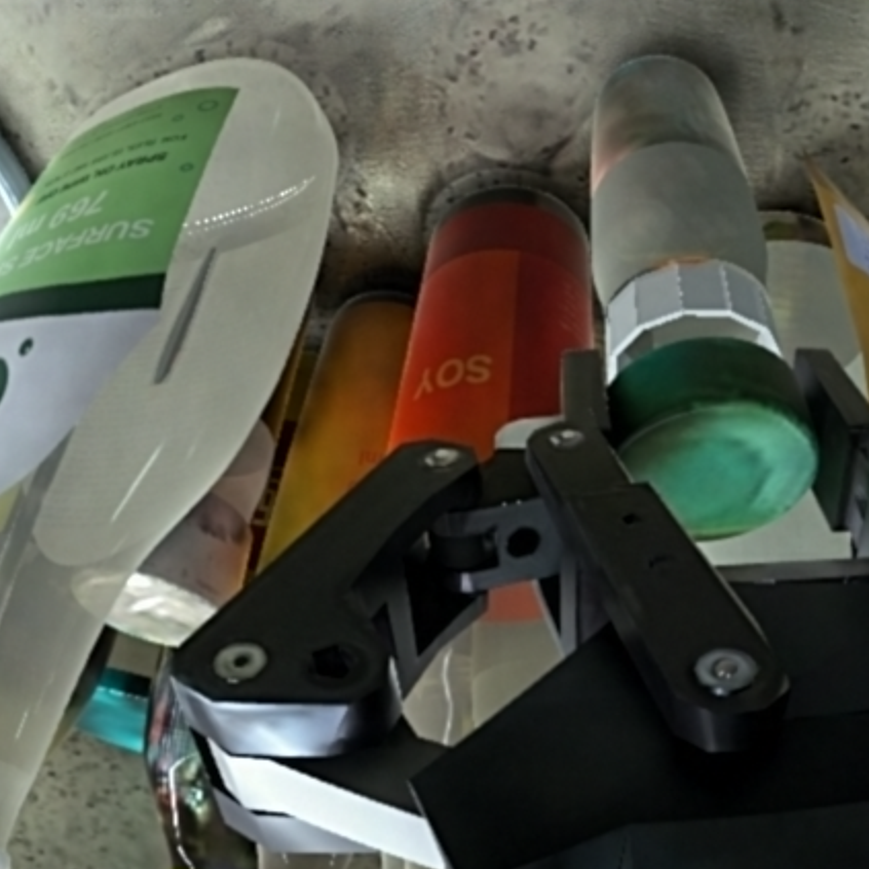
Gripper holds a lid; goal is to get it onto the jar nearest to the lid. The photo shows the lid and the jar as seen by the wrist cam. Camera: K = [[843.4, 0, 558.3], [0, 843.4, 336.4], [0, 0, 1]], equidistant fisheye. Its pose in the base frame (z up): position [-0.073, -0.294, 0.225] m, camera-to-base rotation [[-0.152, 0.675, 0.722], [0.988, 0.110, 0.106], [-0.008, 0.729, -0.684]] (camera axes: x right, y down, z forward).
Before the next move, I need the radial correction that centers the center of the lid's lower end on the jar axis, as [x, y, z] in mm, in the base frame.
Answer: [0.4, 0.4, 0.0]

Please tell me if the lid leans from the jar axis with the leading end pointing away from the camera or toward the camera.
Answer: away

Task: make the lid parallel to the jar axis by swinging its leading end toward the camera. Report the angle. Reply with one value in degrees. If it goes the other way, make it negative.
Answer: +6

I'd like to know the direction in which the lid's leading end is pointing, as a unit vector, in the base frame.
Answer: [0.12, 0.00, -0.99]

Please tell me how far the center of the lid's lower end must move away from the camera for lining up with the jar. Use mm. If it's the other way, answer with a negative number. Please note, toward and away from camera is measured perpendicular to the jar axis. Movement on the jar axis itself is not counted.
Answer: +0.6

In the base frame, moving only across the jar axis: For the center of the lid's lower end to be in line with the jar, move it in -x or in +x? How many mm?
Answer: +x, 0.4 mm
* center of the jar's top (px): (694, 371)
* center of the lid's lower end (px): (699, 413)
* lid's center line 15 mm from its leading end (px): (709, 471)
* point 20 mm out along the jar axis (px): (704, 449)
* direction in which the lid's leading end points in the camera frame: [-0.01, -0.65, 0.76]
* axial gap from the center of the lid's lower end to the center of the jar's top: 11.6 mm
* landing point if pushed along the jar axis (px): (693, 369)
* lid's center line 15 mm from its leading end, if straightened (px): (706, 476)
